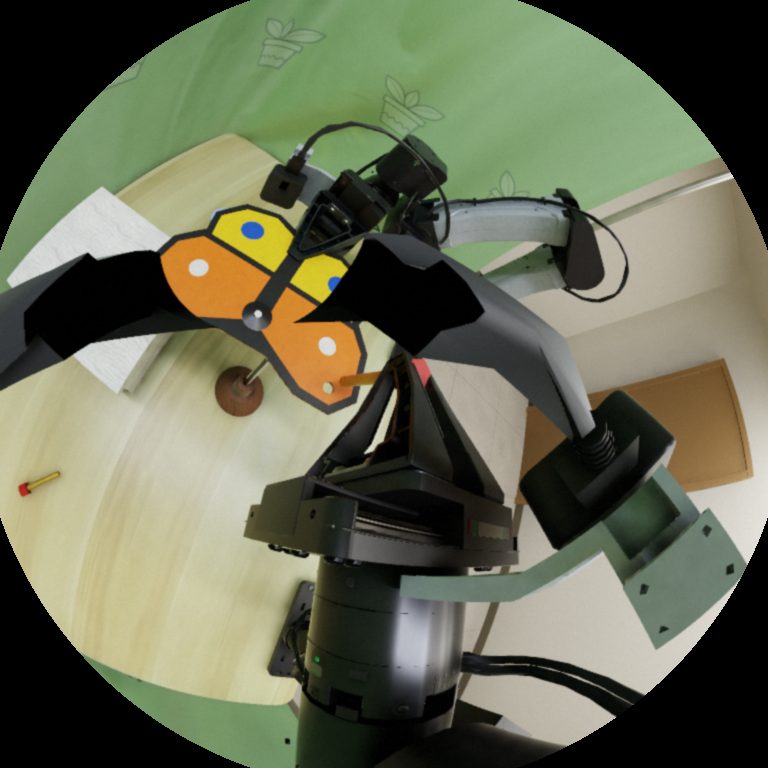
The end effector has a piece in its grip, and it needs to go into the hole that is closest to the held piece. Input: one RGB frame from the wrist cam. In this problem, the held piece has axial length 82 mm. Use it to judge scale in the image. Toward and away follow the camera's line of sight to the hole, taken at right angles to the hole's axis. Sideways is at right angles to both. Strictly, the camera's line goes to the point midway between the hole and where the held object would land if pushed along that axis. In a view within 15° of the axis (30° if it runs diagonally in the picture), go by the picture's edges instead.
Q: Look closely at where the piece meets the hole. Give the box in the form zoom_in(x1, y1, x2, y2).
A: zoom_in(300, 330, 400, 430)
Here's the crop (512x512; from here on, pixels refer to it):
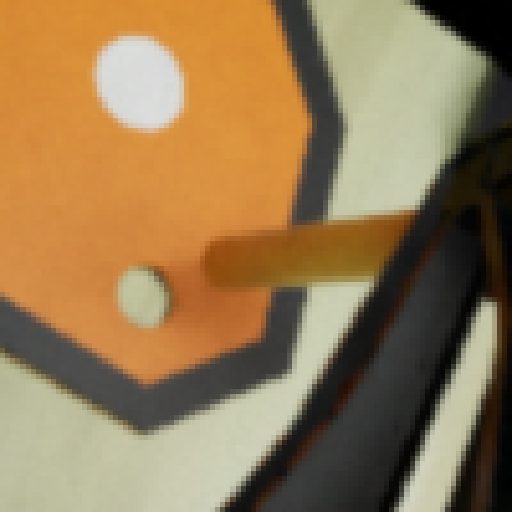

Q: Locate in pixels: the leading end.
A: (220, 264)

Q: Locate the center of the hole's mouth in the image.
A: (146, 295)

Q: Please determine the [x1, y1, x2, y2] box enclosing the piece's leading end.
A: [196, 237, 244, 291]

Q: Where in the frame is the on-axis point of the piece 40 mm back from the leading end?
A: (375, 247)

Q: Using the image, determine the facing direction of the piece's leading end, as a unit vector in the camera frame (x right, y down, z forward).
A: [-0.60, 0.05, 0.80]

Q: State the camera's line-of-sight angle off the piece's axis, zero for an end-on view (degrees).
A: 28 deg

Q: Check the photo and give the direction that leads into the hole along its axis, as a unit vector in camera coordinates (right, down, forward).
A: [-0.61, 0.21, 0.76]

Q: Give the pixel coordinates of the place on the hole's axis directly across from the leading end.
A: (196, 272)

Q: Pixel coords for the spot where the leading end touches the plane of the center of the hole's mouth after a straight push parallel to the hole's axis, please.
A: (169, 287)

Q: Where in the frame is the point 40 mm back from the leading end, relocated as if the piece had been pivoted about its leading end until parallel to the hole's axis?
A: (380, 193)

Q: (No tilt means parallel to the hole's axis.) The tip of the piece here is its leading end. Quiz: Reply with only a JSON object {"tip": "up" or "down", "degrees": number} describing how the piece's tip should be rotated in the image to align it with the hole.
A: {"tip": "down", "degrees": 8}

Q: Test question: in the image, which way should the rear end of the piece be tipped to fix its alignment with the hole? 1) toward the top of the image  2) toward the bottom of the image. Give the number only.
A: 1

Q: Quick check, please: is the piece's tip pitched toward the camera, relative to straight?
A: No

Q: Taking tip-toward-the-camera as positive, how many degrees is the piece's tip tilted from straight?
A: -5 degrees

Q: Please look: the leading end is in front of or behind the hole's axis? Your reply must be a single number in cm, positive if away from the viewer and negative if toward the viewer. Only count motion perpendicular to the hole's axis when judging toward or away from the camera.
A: +0.4

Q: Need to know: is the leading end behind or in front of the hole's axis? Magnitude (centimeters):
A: Behind, 0.4 cm
